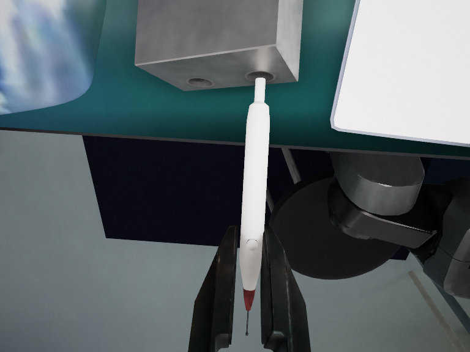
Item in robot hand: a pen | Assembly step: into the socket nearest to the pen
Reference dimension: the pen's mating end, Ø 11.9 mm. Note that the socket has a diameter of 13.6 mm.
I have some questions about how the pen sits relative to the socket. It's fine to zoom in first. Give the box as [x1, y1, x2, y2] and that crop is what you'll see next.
[190, 70, 310, 190]
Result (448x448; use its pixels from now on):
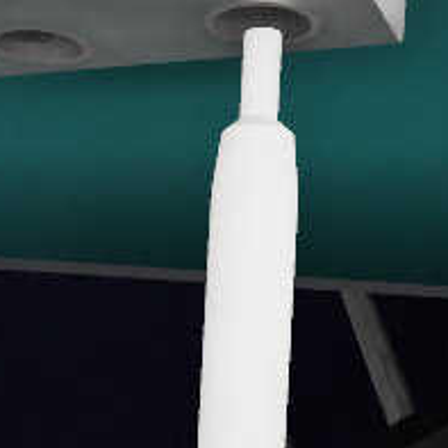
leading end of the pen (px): (263, 34)
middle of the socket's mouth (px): (261, 24)
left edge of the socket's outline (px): (212, 22)
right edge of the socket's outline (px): (312, 26)
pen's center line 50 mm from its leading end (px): (243, 394)
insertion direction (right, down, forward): [0.06, -1.00, 0.00]
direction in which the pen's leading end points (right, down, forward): [0.06, -1.00, 0.01]
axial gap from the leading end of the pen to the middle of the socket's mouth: 0.6 mm
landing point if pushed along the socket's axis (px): (263, 30)
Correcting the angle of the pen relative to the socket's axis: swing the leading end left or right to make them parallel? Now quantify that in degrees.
0°
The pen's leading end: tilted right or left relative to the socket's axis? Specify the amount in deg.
0°
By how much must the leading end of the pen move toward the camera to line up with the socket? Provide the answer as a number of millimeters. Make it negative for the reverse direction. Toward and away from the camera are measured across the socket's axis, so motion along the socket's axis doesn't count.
+2.1
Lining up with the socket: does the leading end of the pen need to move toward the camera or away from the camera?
toward
